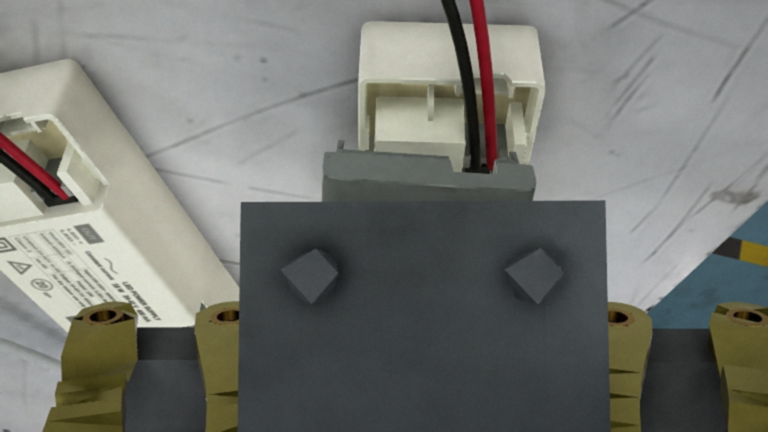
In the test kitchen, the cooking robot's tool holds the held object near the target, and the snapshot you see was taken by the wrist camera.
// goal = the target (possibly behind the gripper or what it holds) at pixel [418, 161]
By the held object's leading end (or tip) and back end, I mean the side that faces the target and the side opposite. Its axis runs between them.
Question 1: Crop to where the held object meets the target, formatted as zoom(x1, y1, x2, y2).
zoom(230, 0, 530, 300)
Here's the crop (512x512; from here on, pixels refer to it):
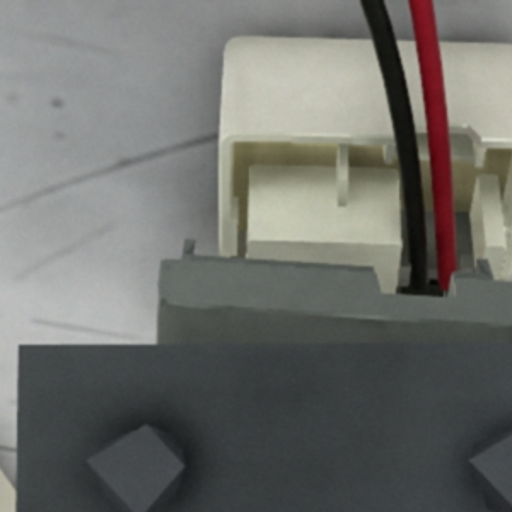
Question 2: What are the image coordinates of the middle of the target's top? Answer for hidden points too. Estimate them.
[321, 275]
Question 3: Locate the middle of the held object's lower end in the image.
[327, 318]
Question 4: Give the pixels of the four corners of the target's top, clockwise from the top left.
[244, 239], [402, 242], [394, 309], [245, 306]
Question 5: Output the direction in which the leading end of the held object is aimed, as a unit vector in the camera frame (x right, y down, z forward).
[0.02, -0.64, 0.77]
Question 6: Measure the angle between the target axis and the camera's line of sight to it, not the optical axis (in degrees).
47.2 degrees
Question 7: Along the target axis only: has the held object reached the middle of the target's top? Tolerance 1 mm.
no
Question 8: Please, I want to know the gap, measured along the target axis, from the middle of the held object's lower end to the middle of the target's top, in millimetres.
12.4 mm
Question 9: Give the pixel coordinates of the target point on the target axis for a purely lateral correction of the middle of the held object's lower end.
[322, 348]
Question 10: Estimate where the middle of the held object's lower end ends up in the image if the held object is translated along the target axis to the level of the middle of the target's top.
[327, 244]
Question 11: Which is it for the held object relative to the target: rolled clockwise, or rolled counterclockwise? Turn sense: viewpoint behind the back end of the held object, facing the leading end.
clockwise
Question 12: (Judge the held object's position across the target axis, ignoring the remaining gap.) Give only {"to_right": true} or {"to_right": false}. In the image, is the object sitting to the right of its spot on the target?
{"to_right": true}
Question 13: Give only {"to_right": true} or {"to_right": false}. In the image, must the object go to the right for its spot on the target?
{"to_right": false}
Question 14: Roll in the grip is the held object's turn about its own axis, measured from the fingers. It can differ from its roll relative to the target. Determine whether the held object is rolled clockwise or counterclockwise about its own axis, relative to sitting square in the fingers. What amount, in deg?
clockwise, 5.3 degrees
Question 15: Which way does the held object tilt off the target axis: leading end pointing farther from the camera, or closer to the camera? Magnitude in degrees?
farther, 11.3 degrees
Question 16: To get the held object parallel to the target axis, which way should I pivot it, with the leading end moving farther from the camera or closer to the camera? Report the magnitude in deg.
closer, 11.3 degrees
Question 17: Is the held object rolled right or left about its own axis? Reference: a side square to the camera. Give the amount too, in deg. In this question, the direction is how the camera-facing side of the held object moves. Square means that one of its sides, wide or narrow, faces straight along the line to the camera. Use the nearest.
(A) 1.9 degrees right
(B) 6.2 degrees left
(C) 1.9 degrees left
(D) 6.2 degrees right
D
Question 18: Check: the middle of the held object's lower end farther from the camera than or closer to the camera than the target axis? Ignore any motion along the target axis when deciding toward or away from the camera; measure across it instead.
closer
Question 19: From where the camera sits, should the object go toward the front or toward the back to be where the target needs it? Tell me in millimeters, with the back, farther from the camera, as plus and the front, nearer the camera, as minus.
+5.7 mm
